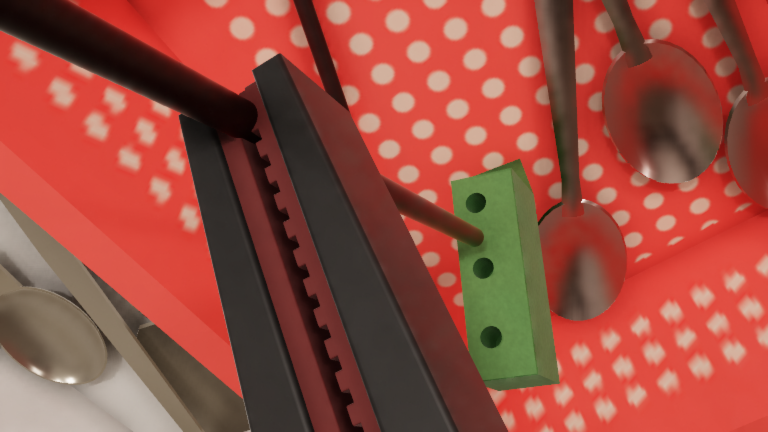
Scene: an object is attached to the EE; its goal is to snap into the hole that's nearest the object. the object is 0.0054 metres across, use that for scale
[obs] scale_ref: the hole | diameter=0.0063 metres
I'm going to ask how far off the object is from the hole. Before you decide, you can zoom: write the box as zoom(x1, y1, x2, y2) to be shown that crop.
zoom(410, 170, 530, 290)
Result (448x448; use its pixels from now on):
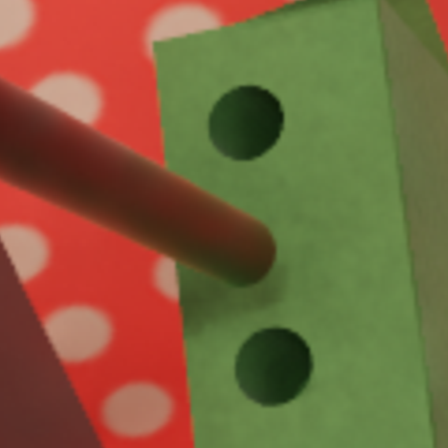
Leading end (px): (241, 251)
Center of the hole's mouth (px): (273, 366)
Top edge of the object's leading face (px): (239, 216)
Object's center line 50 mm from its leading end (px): (33, 146)
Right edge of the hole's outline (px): (312, 362)
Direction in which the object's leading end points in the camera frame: [0.35, 0.15, 0.93]
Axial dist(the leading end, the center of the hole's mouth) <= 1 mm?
No
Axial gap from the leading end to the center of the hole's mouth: 13.7 mm
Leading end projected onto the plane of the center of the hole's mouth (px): (296, 295)
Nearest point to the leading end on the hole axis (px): (217, 326)
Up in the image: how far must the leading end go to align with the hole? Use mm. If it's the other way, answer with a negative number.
-5.5
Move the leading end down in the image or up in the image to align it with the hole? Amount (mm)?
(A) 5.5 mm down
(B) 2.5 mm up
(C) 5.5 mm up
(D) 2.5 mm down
A
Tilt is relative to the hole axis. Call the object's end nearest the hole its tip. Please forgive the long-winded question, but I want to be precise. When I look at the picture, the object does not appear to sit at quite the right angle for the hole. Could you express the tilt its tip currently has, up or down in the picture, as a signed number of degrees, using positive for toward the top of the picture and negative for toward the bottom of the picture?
+7.6°
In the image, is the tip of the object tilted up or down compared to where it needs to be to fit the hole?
up
